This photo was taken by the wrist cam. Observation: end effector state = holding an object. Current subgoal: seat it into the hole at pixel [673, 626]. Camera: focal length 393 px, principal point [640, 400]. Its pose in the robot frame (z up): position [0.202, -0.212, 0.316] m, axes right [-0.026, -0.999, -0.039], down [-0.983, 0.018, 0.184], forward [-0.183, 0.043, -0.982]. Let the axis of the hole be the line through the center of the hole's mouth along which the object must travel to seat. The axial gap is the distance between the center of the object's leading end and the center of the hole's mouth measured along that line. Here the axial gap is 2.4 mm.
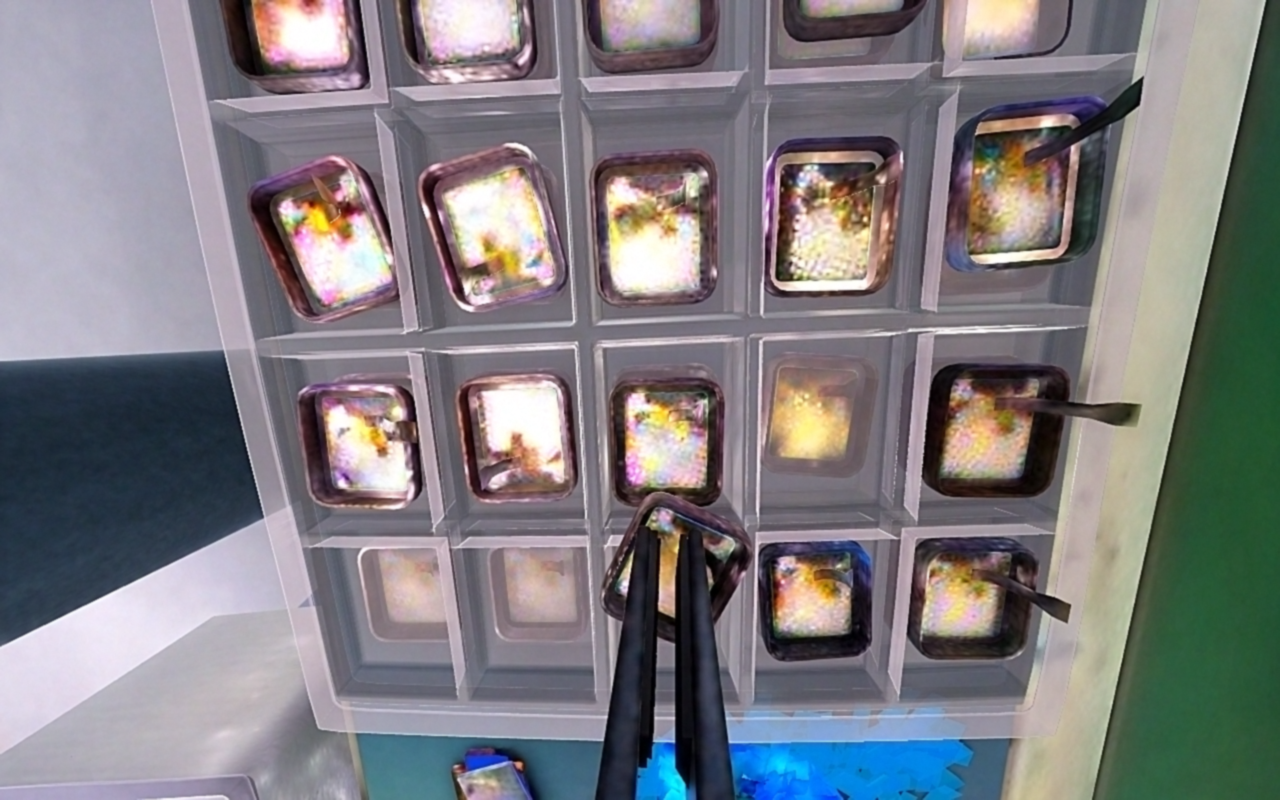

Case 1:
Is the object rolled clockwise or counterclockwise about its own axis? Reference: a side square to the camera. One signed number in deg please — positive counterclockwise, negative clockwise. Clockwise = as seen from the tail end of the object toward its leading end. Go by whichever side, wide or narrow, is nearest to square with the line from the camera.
-27

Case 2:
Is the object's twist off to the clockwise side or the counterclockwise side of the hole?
clockwise

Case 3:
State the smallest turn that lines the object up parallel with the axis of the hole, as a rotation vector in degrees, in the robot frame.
[1, 1, 0]

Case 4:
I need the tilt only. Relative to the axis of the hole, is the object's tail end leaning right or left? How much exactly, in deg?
1° left

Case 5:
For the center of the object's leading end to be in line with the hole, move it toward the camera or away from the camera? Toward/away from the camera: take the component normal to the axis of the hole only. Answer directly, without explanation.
away

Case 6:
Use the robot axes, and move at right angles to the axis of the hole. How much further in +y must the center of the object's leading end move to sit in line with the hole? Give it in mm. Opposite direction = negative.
0.1

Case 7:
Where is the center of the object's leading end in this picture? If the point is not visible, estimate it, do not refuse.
[673, 561]

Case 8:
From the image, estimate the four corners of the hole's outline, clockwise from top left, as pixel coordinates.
[602, 544], [744, 543], [740, 704], [609, 702]

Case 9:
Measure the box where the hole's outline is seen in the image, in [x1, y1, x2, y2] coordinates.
[602, 543, 744, 704]

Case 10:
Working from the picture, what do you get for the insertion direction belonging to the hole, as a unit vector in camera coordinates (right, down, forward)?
[0.04, -0.18, 0.98]

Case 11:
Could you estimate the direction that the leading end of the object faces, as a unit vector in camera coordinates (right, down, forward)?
[0.06, -0.19, 0.98]

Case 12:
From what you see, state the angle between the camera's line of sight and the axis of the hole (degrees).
41

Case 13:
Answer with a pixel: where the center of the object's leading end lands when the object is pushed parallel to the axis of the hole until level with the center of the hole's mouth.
[673, 557]

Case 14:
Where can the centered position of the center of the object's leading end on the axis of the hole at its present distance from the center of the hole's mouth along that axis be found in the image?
[674, 631]

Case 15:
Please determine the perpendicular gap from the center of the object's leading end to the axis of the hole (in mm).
27.9
